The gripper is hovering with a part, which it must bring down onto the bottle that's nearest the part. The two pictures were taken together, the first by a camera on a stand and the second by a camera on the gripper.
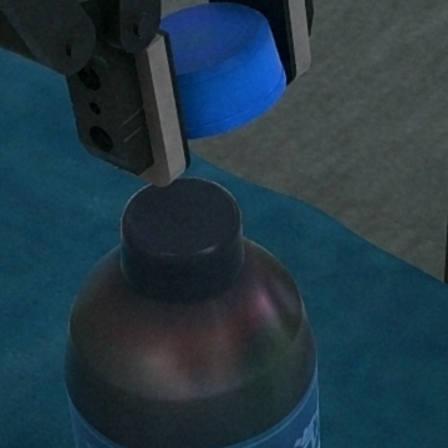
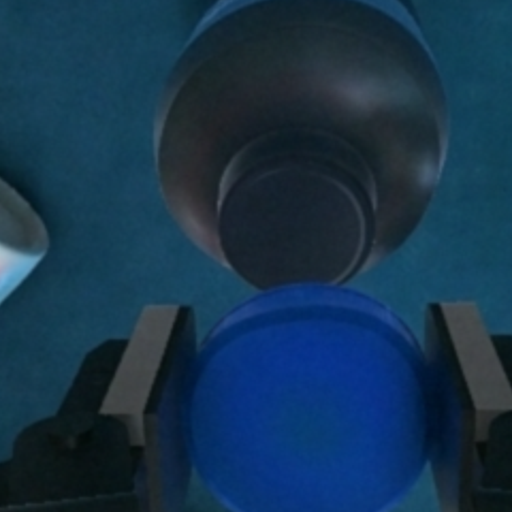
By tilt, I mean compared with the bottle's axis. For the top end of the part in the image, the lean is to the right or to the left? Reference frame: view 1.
left

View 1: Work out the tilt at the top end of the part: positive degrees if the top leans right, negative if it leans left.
-12°

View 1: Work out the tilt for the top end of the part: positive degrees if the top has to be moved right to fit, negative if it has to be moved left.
+12°

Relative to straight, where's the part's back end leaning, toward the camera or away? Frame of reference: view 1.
It's leaning away from the camera.

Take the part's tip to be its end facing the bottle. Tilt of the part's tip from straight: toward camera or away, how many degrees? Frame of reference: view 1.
Toward, 12°

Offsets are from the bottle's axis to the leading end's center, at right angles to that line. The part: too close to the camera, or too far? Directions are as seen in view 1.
Too close

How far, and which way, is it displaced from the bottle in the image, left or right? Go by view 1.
7.2 mm right

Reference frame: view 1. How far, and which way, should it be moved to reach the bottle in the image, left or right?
7.2 mm left

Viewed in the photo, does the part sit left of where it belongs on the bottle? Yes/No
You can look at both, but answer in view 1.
No
